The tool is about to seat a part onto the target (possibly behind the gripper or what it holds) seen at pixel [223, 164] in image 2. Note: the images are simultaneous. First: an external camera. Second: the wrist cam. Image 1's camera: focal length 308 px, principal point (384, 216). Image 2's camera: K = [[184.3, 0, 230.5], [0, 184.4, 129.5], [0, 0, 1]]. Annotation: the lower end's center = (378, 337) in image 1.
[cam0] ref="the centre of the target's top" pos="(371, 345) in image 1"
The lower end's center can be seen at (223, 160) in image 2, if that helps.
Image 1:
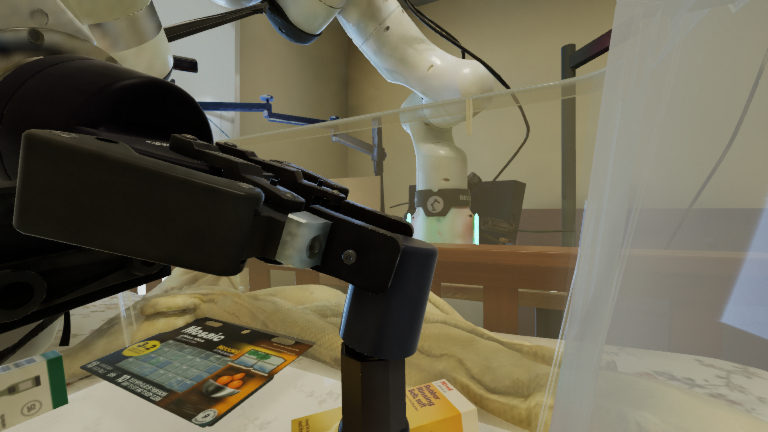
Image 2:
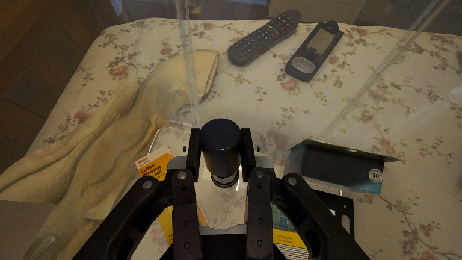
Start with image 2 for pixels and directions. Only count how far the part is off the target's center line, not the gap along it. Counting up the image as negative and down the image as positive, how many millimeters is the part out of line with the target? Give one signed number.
-3.0 mm
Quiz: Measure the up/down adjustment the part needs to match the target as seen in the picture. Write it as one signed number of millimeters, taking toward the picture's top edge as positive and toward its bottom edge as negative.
-3.0 mm
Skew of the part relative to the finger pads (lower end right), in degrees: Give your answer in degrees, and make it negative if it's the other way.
5
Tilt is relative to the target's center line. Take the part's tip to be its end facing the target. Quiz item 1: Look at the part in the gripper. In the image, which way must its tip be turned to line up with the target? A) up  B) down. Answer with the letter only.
A
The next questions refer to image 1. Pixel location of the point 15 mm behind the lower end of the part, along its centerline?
(385, 304)
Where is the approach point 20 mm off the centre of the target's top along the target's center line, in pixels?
(371, 300)
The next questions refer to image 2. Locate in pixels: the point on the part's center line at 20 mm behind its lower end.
(221, 149)
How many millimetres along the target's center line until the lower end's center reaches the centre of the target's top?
4.2 mm
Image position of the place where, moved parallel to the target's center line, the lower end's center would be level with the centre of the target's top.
(223, 161)
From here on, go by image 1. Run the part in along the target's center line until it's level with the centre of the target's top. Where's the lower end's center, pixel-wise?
(378, 346)
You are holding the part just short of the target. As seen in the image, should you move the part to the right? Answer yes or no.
No
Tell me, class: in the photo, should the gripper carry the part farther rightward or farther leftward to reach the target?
It should carry it farther leftward.
